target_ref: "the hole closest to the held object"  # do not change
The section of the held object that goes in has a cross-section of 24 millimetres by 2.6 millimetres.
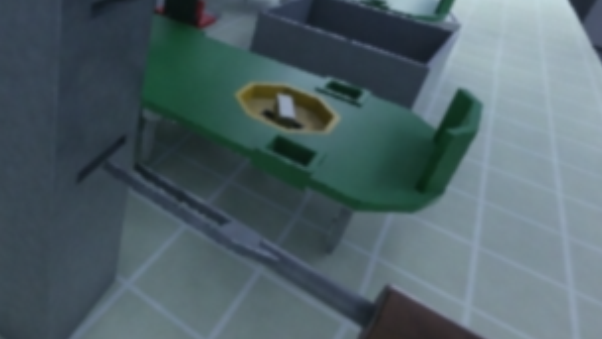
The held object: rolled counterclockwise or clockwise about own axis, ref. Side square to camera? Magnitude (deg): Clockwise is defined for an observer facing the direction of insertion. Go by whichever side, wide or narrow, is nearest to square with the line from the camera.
12 deg counterclockwise
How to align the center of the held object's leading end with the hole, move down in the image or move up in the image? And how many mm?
0.2 mm down
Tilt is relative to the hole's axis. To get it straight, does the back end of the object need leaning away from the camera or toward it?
Away from the camera
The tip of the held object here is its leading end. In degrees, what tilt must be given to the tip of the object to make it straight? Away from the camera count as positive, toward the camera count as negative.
-3°
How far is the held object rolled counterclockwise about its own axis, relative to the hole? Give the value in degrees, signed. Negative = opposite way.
-31
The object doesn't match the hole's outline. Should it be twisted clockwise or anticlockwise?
anticlockwise
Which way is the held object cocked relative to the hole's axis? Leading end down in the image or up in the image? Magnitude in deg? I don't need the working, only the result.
5 deg up
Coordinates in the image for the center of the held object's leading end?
(120, 164)
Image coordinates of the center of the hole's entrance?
(103, 157)
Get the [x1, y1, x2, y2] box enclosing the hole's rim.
[78, 133, 125, 183]
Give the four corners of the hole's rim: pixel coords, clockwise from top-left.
(78, 172), (125, 133), (124, 143), (78, 183)
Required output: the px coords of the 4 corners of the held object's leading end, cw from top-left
(104, 159), (137, 161), (134, 169), (100, 168)
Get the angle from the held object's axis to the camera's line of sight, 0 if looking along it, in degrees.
66
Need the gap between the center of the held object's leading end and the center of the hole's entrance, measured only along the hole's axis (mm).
6.1
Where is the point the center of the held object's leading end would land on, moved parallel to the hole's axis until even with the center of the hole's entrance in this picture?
(103, 156)
